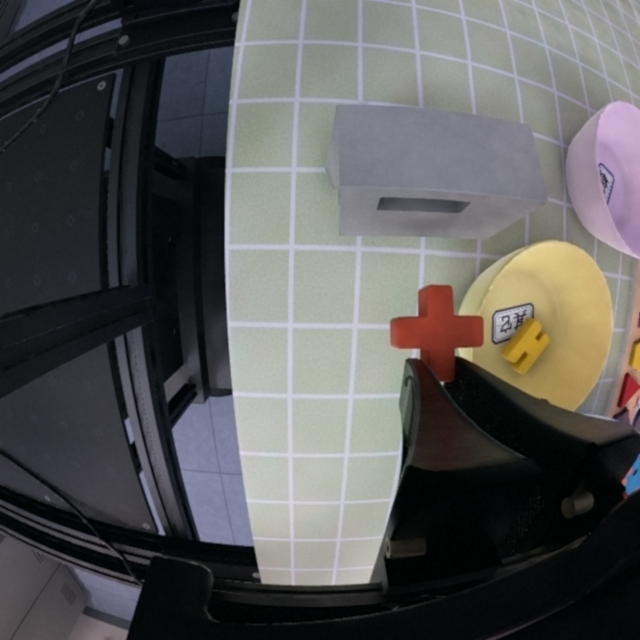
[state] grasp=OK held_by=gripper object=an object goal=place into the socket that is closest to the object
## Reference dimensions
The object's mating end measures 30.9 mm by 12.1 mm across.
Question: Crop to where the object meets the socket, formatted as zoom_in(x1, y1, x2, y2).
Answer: zoom_in(280, 150, 530, 400)
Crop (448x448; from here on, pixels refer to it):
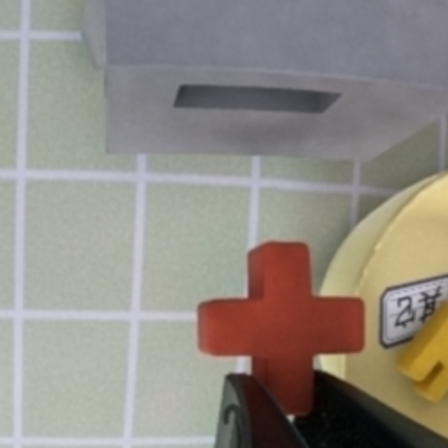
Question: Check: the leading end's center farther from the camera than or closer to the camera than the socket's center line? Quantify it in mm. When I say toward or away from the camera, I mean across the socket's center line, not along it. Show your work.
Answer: Leading end at (276, 244), socket at (256, 99)
Gap along the axis ≈ 27.1 mm
Pushed straight in, it lands at (268, 114)
Its miss has a component of 16.0 px farther from the camera
Scale that way ≈ 1.68 px/mm
Offset = 16.0 / 1.68 = 9.5 mm
Answer: farther, 9.5 mm
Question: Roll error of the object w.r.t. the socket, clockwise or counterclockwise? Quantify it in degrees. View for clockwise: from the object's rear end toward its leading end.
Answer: clockwise, 2 degrees
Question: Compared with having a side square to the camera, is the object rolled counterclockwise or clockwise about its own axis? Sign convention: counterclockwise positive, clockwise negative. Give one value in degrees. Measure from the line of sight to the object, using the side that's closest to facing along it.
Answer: -19
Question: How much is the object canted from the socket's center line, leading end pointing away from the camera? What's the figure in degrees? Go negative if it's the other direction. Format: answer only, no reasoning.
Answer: 1
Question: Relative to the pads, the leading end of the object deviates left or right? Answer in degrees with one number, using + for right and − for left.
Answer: -1
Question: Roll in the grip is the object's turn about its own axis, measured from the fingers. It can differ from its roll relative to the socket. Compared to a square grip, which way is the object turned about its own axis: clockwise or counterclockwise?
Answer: counterclockwise
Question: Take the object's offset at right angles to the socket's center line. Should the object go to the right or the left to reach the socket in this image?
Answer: The left
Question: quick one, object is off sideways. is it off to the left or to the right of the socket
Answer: to the right
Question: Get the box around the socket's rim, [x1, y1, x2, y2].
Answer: [172, 84, 344, 114]
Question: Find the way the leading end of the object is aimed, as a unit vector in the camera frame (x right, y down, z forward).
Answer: [-0.02, -1.00, 0.04]
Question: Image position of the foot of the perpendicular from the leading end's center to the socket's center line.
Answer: (265, 238)
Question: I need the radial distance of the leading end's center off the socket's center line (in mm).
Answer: 9.7 mm
